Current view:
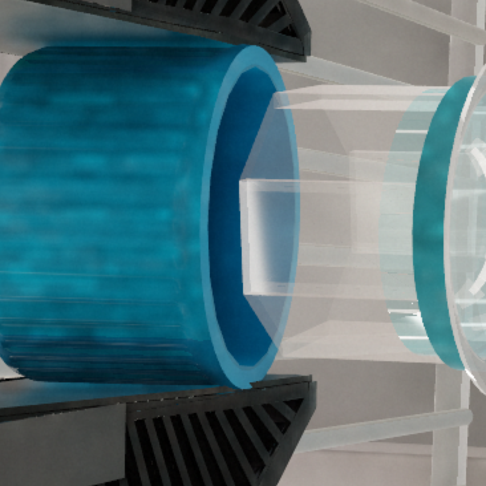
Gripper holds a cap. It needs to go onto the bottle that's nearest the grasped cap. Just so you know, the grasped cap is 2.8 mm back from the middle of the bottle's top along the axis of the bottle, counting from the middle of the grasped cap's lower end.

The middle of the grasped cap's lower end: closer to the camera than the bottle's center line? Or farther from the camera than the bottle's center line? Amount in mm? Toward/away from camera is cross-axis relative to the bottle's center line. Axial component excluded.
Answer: 4 mm closer
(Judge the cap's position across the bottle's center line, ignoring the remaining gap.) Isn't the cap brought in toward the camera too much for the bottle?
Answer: Yes
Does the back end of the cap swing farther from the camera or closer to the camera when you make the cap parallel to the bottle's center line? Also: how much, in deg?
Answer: 11 degrees farther
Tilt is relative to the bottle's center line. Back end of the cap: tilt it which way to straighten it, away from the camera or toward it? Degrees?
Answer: Away from the camera, 11°
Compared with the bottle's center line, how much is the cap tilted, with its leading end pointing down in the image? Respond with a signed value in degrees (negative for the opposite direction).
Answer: -1
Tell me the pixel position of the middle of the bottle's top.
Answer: (301, 218)
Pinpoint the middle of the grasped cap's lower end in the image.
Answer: (256, 217)
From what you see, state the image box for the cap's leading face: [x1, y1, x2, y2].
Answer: [202, 44, 300, 389]
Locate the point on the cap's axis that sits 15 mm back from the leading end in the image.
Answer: (92, 215)
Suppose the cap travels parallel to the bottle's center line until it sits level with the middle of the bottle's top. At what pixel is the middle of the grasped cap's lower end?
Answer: (284, 218)
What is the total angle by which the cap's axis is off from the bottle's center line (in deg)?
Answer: 11
